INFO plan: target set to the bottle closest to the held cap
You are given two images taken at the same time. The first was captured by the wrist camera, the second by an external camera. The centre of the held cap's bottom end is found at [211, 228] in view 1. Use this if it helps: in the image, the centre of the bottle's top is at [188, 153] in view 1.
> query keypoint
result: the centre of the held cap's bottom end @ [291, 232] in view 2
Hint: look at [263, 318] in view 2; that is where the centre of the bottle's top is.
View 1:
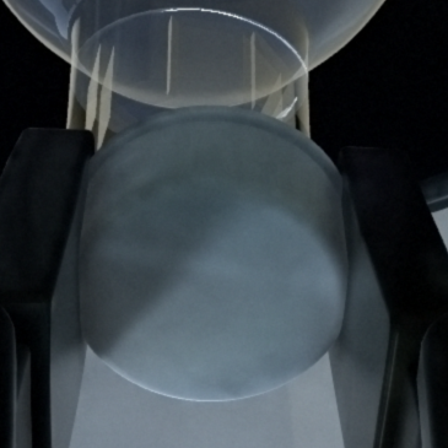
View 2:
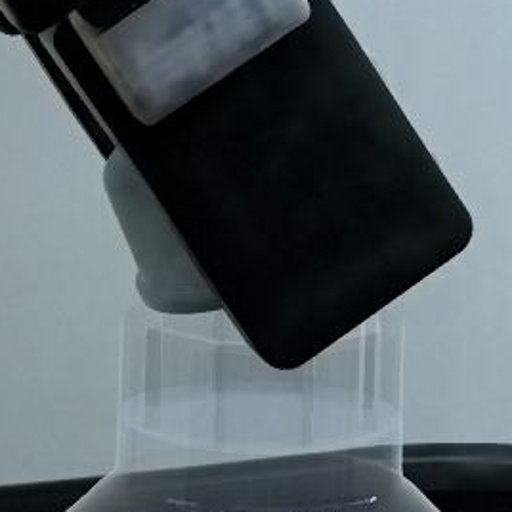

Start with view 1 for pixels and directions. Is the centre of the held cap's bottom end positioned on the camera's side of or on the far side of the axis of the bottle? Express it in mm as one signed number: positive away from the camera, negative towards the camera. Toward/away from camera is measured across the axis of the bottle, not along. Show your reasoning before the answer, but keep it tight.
View 1: leading end at [211, 228], bottle at [188, 153]
View 2: leading end at [291, 232], bottle at [263, 318]
Let g be the gap along the axis, d the offset away from view 1's camera, and s the offset to the right in view 1
s ≈ 2.5 mm
In view 1 it looks 7.7 mm out along the axis: 0.84 g + 0.54 d - 0.01 s = 7.7
In view 2 it looks 2.3 mm across the axis (right is positive): 0.97 d - 0.26 s = 2.3
Solving: g = 7.2 mm, d = 3.0 mm
=> 3.0

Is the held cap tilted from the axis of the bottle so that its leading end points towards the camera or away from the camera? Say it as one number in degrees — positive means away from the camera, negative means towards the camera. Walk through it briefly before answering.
If it were straight, the held cap would be seen about 61° from end-on
It's seen about 35° from end-on
Its rear end leans 61 - 35 = 26° towards the camera, so its leading end points away from the camera
=> 26
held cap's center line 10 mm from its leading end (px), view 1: [210, 288]
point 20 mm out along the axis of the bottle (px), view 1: [185, 330]
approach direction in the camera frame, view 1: [-0.02, -0.88, 0.47]
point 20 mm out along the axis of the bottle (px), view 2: [269, 96]
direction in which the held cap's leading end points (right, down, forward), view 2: [0.36, 0.88, 0.31]
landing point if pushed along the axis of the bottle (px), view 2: [289, 311]
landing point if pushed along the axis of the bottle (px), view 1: [212, 169]

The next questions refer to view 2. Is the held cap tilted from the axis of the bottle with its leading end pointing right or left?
right
